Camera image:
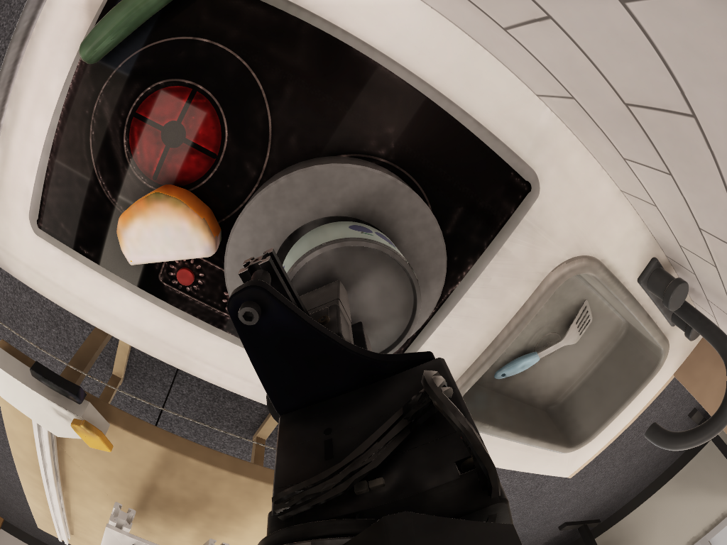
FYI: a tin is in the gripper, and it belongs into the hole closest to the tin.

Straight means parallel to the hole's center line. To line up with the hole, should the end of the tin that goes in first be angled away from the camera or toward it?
toward
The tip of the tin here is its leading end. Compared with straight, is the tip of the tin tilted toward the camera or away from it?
The tip is tilted 4° away from the camera.
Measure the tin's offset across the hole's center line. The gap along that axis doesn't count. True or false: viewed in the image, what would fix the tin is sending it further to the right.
False
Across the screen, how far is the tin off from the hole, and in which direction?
3 mm to the right
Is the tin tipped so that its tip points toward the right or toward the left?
Its tip points toward the left.
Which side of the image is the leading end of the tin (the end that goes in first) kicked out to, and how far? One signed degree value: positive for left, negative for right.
3°
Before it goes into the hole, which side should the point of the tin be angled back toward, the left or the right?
It should be angled back toward the right.
